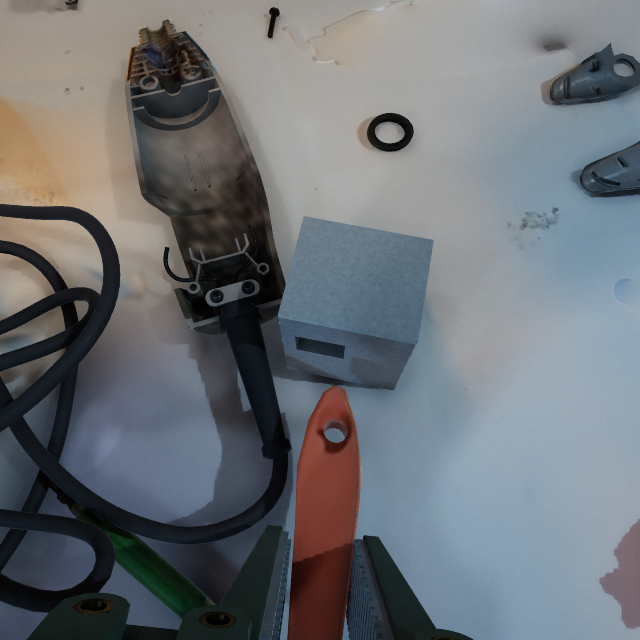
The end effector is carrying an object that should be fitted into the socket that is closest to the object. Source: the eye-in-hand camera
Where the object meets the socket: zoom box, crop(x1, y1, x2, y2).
crop(250, 290, 550, 590)
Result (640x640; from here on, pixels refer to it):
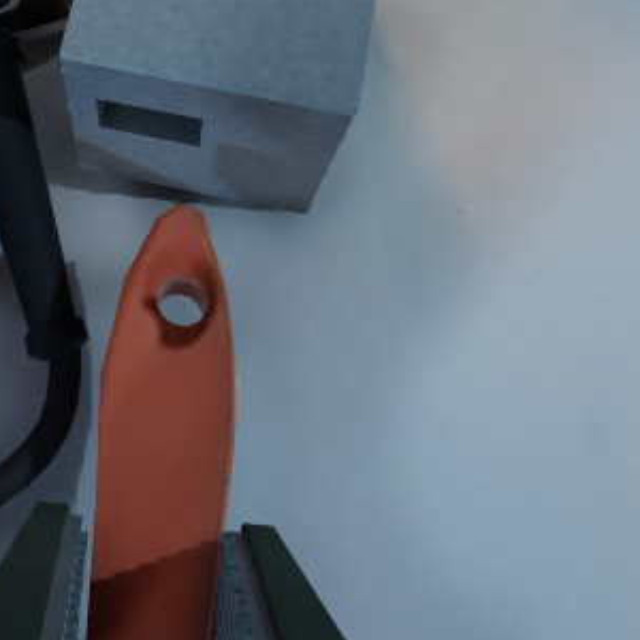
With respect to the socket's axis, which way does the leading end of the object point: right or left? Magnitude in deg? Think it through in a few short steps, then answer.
Leading end at (184, 215)
50 mm back along its center line: (142, 551)
If it were straight, that would be at (115, 547)
The difference has a component of 25.8 px right
At about 7.03 px/mm, that's 25.8 / 7.03 = 3.7 mm
Its tail end leans asin(3.7 / 50) = 4° that way, so its leading end points left
Final answer: left, 4°
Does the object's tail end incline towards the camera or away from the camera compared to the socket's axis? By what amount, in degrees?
towards, 4°
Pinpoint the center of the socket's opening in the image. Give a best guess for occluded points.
(149, 123)
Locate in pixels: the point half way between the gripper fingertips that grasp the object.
(147, 609)
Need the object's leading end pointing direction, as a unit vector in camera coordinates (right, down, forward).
[0.13, -0.89, 0.44]
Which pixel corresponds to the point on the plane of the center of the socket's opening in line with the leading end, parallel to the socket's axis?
(201, 130)
